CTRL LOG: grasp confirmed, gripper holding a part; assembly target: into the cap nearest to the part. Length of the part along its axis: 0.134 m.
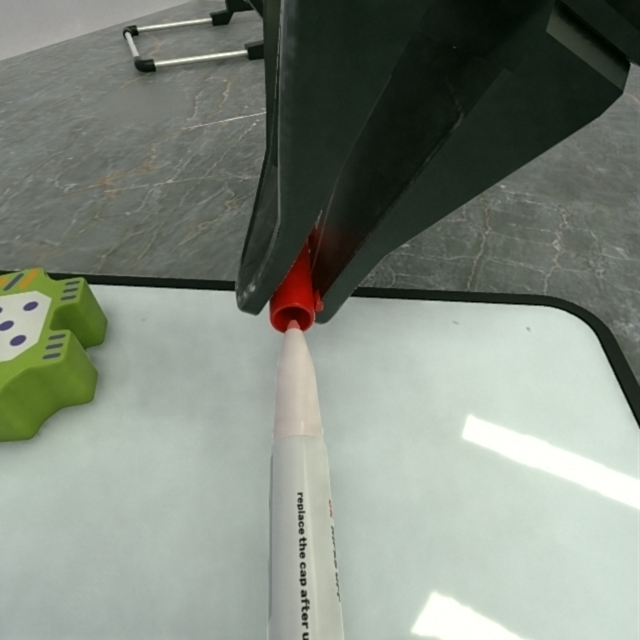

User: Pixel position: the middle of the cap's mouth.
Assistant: (292, 319)
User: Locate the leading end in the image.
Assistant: (293, 321)
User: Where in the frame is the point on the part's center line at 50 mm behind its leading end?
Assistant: (302, 555)
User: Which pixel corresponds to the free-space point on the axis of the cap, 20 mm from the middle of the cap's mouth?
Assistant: (296, 392)
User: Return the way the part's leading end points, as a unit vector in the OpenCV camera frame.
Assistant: [-0.07, -0.69, 0.72]
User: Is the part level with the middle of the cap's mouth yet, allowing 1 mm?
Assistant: Yes
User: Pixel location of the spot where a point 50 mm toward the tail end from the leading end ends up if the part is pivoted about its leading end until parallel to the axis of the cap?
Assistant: (307, 559)
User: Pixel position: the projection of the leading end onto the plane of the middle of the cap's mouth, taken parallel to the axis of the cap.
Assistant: (293, 320)
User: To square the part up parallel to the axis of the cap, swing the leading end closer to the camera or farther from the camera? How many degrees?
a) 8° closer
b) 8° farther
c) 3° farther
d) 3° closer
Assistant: d
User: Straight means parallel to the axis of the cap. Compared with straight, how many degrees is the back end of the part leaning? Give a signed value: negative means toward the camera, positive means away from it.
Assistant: -3°
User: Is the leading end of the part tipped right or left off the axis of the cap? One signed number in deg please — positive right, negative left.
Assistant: 1
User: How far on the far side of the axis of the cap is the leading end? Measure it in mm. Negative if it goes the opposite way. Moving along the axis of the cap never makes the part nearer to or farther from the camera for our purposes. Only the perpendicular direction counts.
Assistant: 0.2
